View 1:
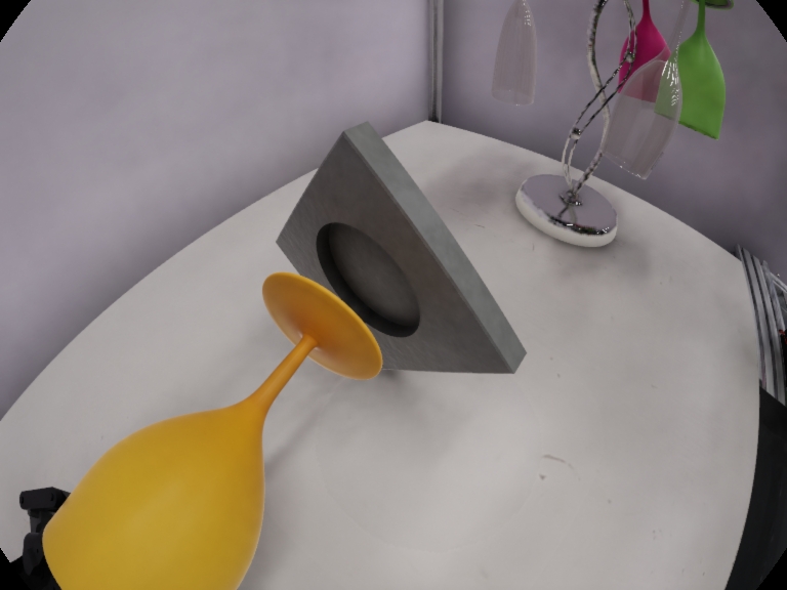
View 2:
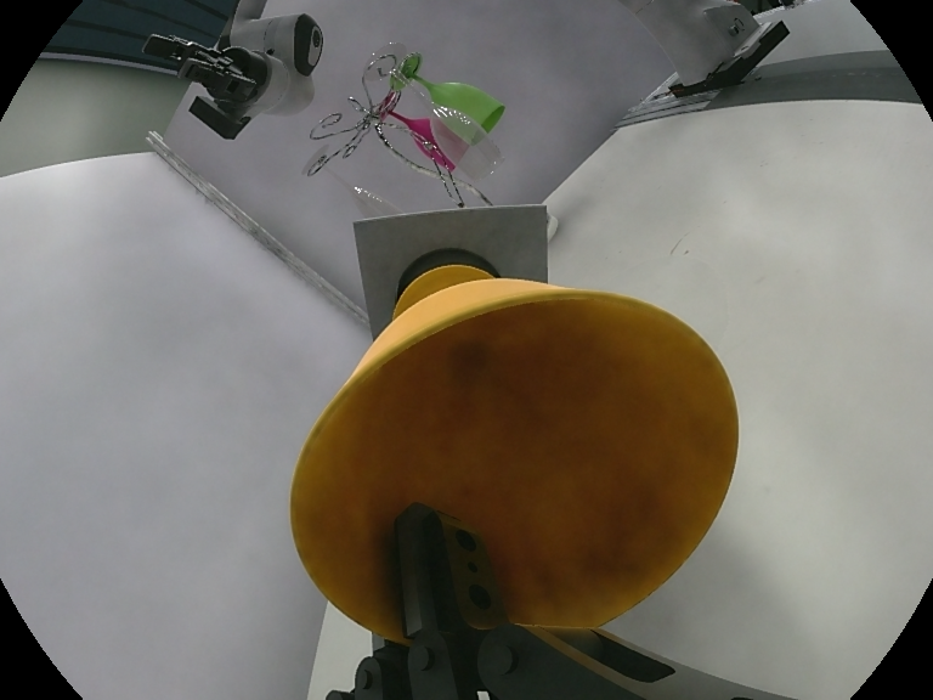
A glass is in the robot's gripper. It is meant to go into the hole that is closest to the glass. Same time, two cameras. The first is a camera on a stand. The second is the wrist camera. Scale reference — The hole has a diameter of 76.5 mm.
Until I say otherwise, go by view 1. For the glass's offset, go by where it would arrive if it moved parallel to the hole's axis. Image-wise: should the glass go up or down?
Up
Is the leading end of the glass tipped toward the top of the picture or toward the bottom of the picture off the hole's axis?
Up
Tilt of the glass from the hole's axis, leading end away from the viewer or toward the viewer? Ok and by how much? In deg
Away, 9°
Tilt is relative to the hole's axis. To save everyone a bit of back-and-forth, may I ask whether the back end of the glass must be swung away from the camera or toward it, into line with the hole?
Away
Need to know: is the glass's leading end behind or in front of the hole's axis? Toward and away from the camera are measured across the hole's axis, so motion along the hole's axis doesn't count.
Behind
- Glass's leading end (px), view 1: [319, 329]
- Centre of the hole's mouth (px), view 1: [363, 284]
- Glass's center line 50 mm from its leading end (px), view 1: [258, 404]
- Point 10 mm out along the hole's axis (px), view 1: [350, 295]
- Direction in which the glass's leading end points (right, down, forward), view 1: [0.46, -0.64, 0.61]
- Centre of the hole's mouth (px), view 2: [450, 303]
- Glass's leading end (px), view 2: [456, 329]
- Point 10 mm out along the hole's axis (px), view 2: [450, 308]
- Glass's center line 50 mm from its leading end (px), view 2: [465, 352]
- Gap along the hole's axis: 34 mm
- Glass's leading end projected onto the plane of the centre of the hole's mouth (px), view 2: [456, 309]
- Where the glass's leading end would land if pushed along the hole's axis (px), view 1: [363, 290]
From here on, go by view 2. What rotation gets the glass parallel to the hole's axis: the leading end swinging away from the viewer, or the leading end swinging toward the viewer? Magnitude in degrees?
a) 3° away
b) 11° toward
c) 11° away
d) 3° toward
b
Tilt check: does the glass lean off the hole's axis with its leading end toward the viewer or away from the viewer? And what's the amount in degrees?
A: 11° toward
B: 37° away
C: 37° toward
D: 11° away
D
